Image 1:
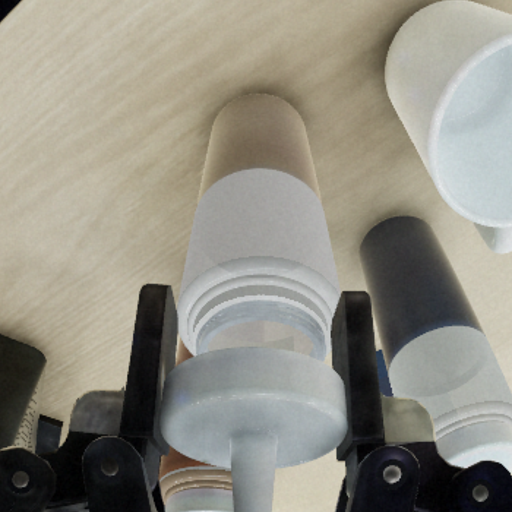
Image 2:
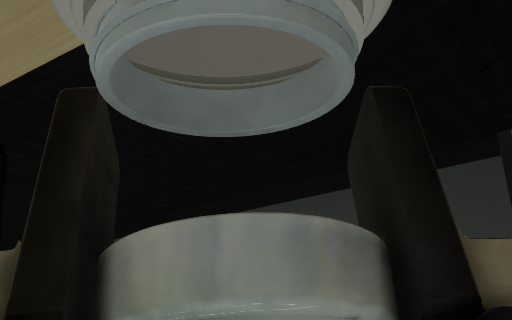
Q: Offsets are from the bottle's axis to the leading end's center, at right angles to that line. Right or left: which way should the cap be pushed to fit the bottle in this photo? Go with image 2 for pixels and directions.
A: It should be pushed to the left.
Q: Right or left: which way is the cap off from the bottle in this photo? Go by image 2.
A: It's off to the right.
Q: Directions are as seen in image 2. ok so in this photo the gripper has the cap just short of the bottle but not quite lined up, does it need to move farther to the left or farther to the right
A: farther to the left
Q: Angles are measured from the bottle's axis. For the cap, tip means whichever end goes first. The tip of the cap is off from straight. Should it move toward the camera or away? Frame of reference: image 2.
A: toward
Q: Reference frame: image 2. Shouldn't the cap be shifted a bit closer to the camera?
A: Yes
